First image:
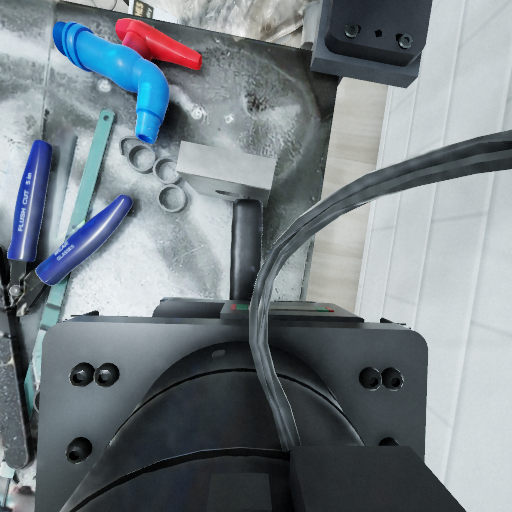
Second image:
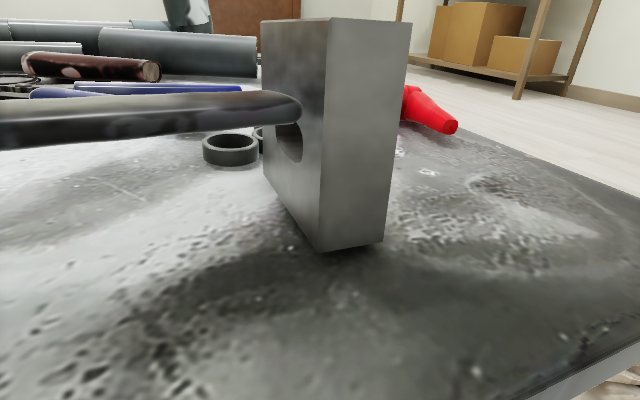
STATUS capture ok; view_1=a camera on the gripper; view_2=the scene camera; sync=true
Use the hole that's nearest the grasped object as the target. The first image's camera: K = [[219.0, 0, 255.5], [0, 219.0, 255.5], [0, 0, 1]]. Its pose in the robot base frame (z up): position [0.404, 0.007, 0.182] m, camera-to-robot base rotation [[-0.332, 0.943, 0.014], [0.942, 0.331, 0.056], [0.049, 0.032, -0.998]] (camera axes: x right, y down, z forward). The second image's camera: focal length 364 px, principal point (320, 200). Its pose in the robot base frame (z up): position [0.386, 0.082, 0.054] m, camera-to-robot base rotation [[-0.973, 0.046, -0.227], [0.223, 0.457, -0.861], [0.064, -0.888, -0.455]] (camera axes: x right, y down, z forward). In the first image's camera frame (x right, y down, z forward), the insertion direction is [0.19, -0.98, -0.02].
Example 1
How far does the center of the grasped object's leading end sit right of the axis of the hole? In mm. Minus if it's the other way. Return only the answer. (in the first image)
10.7

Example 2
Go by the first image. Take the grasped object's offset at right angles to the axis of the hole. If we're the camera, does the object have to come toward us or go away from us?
away from us

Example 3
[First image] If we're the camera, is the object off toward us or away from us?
toward us

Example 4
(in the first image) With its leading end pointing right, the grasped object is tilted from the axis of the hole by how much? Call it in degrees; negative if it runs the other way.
-9

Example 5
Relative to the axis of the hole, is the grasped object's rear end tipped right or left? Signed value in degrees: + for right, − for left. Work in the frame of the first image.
9

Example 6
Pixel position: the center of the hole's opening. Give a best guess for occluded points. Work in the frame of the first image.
(232, 194)

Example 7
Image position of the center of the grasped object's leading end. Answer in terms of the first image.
(247, 199)

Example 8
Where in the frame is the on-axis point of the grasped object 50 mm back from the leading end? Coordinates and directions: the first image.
(245, 273)

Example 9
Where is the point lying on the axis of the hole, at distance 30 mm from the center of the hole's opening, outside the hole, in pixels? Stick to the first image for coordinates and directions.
(225, 235)

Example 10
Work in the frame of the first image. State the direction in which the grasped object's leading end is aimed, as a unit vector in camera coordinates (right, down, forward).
[0.04, -1.00, -0.03]

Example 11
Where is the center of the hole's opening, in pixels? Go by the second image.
(287, 136)

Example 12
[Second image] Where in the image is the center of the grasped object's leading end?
(288, 105)

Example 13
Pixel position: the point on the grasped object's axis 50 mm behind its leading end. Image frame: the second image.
(18, 122)

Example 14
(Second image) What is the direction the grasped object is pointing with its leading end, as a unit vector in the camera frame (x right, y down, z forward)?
[0.86, -0.18, 0.47]

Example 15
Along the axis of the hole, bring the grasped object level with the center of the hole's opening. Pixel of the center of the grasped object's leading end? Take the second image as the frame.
(302, 104)

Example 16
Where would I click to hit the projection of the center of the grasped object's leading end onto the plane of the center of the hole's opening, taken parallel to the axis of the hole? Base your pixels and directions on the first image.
(248, 194)

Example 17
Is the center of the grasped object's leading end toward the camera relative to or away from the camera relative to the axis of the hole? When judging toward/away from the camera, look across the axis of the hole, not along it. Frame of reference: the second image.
toward
